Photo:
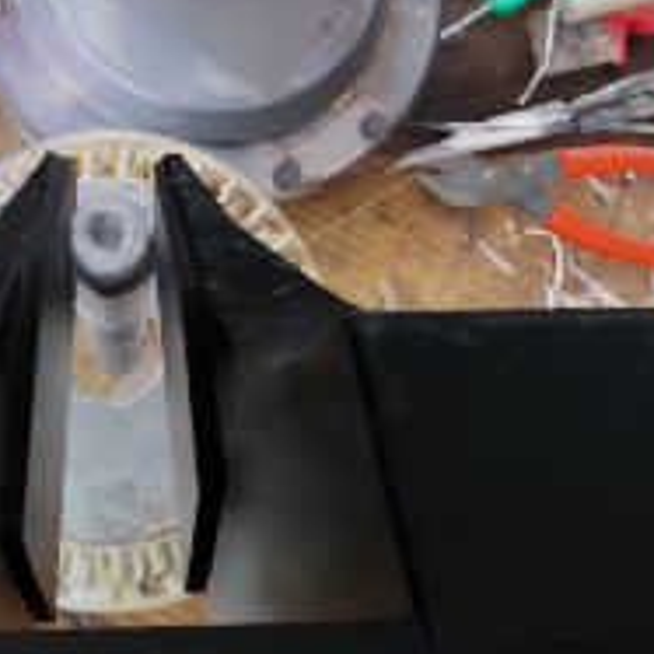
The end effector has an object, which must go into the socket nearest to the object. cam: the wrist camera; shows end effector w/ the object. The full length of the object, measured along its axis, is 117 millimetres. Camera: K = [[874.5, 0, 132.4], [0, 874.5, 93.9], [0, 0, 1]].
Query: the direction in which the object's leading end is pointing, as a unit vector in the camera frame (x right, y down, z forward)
[0.00, 0.42, 0.91]

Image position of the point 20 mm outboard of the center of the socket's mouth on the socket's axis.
(124, 348)

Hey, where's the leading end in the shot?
(117, 349)

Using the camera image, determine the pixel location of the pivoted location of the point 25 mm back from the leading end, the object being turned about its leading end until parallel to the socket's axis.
(129, 345)

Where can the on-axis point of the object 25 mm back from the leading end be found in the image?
(116, 333)

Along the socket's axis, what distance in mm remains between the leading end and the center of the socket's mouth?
Can't tell exactly from nearly end-on: probably 0 to 24 mm. A side view would settle it.

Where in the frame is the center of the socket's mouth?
(115, 351)

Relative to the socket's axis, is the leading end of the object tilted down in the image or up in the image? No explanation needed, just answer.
Down

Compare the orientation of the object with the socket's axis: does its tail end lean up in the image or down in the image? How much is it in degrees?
Up, 6°

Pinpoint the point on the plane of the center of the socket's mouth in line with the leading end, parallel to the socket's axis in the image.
(116, 350)

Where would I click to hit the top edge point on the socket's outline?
(116, 300)

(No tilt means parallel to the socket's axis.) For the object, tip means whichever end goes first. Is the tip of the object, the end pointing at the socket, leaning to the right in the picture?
Yes

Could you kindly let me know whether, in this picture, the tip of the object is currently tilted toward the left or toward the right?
The tip is tilted toward the right.

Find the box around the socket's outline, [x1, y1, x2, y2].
[66, 300, 165, 404]
